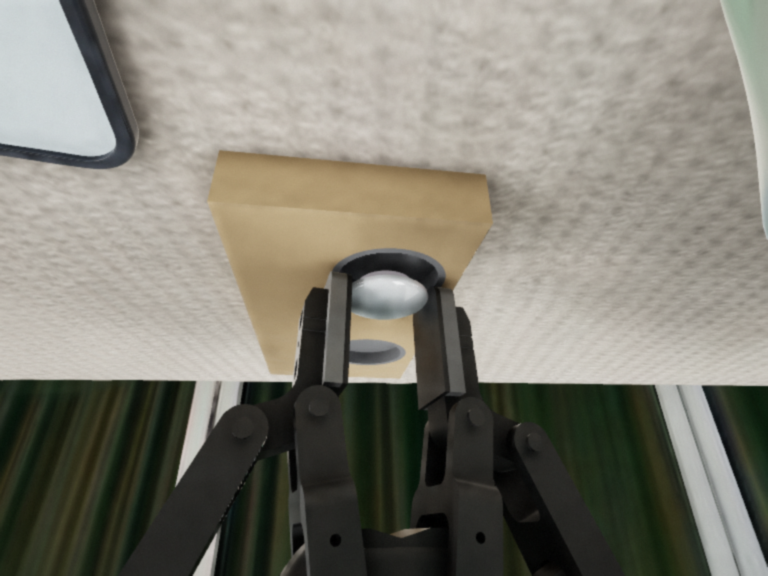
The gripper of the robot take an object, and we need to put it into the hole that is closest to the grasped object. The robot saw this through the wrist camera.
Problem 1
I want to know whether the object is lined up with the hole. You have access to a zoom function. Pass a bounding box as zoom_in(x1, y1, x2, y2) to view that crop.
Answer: zoom_in(320, 180, 510, 370)
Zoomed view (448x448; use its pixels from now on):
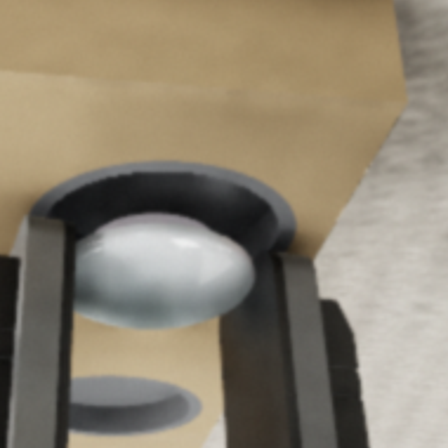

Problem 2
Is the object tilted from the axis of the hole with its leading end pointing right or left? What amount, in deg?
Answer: 1 degree left

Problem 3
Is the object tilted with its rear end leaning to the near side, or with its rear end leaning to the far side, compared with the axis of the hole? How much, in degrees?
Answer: 2 degrees to the near side

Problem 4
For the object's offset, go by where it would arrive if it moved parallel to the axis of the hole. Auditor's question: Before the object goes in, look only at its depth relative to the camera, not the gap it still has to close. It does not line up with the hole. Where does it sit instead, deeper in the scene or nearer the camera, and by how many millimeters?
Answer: Deeper in the scene, 3.2 mm

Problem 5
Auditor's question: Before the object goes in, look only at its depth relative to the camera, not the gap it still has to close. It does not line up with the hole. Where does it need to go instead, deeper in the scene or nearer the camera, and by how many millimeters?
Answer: Nearer the camera, 3.2 mm

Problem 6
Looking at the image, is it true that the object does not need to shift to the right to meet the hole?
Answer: No

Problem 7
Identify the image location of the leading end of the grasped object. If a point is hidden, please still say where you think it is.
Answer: (152, 247)

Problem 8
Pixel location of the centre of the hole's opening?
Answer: (160, 234)

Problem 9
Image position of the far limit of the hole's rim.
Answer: (160, 285)

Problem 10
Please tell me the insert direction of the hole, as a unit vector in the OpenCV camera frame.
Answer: [0.00, -0.89, 0.46]

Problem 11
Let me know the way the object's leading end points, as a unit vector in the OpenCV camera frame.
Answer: [-0.02, -0.87, 0.49]

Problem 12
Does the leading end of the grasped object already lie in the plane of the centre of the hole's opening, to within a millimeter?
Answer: yes

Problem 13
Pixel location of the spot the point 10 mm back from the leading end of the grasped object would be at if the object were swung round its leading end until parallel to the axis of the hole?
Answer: (153, 308)

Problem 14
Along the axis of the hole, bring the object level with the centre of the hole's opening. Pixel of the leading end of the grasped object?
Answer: (152, 244)
